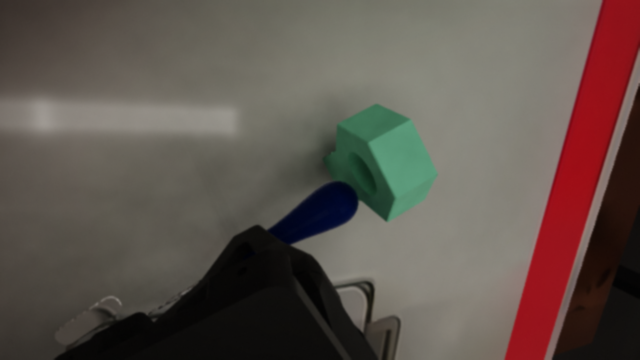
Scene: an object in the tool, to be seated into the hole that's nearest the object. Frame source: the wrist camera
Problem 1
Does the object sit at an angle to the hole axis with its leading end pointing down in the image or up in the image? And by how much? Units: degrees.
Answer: 1 degree up
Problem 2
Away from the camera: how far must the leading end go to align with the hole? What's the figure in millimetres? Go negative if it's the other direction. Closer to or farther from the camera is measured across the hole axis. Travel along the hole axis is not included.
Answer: -10.8
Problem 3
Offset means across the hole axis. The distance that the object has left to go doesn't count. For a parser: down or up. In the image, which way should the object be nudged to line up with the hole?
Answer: up
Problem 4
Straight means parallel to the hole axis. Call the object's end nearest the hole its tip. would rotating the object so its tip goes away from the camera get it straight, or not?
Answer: yes
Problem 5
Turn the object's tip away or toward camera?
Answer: away
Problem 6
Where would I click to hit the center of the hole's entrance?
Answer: (361, 174)
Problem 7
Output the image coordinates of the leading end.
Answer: (355, 191)
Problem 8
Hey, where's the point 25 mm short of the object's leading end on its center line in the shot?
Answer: (310, 218)
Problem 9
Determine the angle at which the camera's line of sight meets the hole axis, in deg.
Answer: 70
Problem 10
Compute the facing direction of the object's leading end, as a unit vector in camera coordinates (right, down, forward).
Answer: [0.86, -0.51, 0.03]
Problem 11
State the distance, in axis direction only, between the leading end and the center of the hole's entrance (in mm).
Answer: 3.3
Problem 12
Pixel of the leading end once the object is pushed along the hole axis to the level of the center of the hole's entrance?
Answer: (361, 187)
